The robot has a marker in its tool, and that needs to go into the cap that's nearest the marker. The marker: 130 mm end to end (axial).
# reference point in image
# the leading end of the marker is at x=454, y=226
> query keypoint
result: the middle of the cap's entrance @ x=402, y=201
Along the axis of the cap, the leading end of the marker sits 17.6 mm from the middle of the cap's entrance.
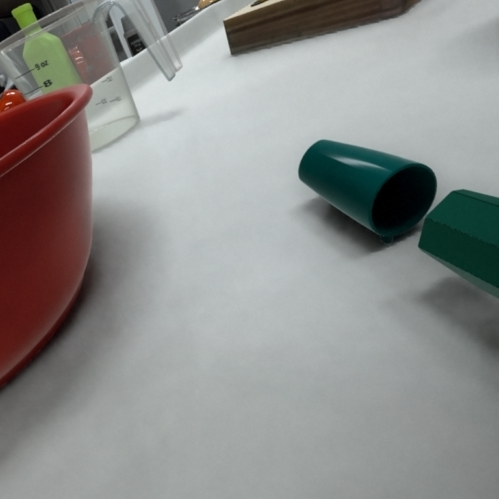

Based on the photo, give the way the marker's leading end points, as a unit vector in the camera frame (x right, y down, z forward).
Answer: [-0.22, -0.42, 0.88]
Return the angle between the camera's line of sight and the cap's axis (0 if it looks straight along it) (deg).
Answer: 50
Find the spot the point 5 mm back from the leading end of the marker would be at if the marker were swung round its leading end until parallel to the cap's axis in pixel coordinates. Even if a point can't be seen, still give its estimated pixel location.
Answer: x=480, y=237
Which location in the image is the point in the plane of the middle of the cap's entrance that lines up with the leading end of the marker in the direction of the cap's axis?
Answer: x=385, y=194
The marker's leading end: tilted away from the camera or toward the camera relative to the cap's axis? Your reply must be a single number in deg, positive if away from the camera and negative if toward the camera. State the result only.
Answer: 2
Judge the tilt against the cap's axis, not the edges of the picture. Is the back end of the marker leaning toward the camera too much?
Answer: Yes
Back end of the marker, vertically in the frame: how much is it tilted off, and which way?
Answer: 2°, up
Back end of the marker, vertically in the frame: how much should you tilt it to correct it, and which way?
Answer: 2°, down
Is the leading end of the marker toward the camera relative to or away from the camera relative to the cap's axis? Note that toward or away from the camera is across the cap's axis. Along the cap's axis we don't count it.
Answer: toward
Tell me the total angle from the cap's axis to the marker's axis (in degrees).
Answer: 3
